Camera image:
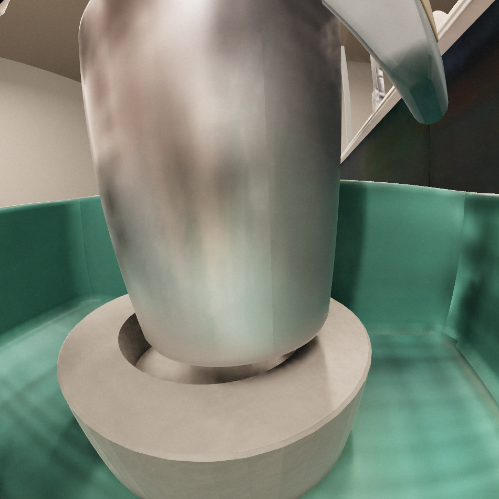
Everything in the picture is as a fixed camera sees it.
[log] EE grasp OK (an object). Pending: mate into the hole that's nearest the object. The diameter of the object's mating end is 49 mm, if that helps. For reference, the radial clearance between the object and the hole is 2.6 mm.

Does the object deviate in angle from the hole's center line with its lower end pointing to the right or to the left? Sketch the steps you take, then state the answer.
Lower end at (236, 323)
50 mm back along its center line: (214, 122)
If it were straight, that would be at (231, 113)
The difference has a component of 16.0 px to the left
At about 4.29 px/mm, that's 16.0 / 4.29 = 3.7 mm
Its top leans asin(3.7 / 50) = 4° that way, so its lower end points to the right
Answer: Right
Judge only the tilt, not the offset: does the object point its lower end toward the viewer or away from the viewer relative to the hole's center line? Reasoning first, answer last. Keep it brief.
If it were straight, the object would be seen about 62° from end-on
It's seen about 68° from end-on
Its top leans 68 - 62 = 6° away from the viewer, so its lower end points toward the viewer
Answer: Toward
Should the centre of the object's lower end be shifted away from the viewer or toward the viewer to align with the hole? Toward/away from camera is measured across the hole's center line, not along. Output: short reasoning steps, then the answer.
Lower end at (236, 323), hole at (210, 322)
Gap along the axis ≈ 4.3 mm
Pushed straight in, it lands at (236, 338)
Its miss has a component of 17.4 px toward the viewer
Scale that way ≈ 1.77 px/mm
Offset = 17.4 / 1.77 = 9.8 mm
Answer: Away
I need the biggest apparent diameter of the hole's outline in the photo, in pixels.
187
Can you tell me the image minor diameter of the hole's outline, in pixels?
93
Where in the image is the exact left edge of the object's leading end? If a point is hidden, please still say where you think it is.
(151, 333)
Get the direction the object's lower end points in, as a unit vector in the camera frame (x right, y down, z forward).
[0.10, 0.98, 0.15]
